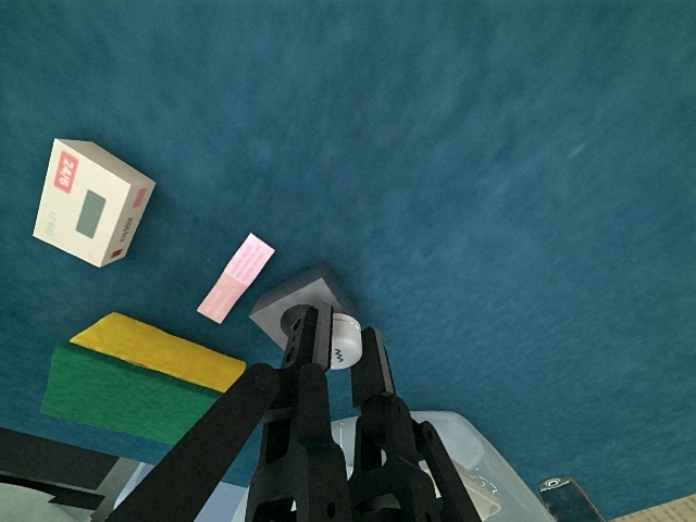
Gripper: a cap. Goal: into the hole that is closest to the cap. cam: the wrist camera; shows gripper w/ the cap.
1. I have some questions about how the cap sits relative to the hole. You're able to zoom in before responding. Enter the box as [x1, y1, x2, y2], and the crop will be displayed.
[270, 250, 450, 430]
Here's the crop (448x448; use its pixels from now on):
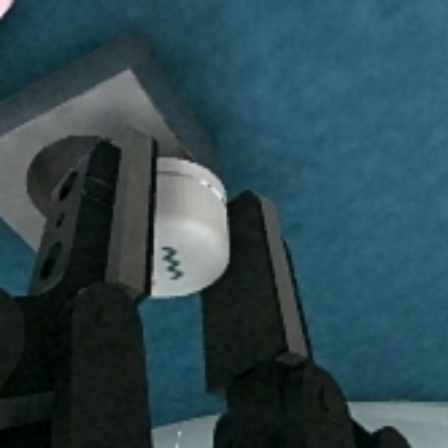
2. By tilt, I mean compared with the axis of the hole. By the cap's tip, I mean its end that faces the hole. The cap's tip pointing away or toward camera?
toward
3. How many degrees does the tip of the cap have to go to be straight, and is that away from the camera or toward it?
9°, away from the camera
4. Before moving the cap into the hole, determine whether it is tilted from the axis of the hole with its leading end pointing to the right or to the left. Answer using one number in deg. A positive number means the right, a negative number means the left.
1
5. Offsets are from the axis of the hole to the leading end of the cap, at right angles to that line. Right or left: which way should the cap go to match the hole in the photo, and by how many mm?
Left, 19 mm
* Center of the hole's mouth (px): (90, 186)
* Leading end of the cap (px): (163, 200)
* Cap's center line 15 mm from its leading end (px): (161, 257)
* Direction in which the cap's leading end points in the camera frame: [-0.01, -0.56, 0.83]
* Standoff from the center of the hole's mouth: 6 mm
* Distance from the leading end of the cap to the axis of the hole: 19 mm
